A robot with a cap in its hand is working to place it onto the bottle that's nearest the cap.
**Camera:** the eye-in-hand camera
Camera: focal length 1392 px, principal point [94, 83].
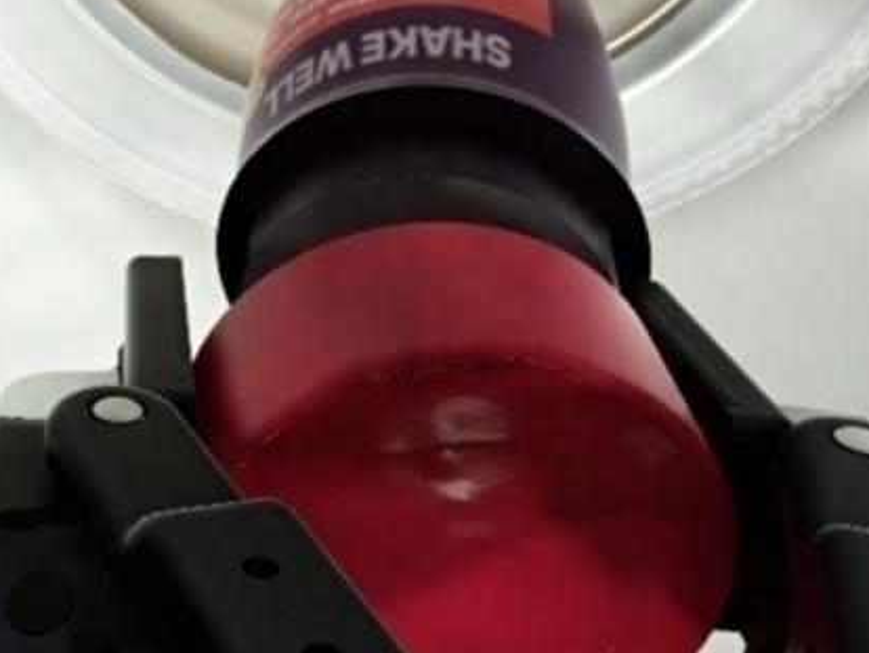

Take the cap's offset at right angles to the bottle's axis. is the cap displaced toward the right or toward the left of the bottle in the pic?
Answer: toward the left

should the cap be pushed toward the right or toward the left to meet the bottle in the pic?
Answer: toward the right

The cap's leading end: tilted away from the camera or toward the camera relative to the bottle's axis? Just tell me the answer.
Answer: away

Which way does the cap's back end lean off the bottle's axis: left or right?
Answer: right

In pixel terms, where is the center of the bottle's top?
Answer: [424, 329]

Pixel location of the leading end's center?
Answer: [416, 427]

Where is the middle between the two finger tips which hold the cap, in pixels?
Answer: [379, 332]

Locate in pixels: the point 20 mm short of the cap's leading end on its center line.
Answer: [456, 569]

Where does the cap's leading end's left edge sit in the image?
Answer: [177, 438]

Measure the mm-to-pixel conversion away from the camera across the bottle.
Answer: 6.8

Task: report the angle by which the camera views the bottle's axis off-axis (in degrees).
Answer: 41°

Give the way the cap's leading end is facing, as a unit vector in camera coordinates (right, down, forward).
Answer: [0.03, -0.42, 0.91]

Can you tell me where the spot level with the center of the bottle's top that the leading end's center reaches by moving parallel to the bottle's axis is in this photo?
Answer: [419, 330]
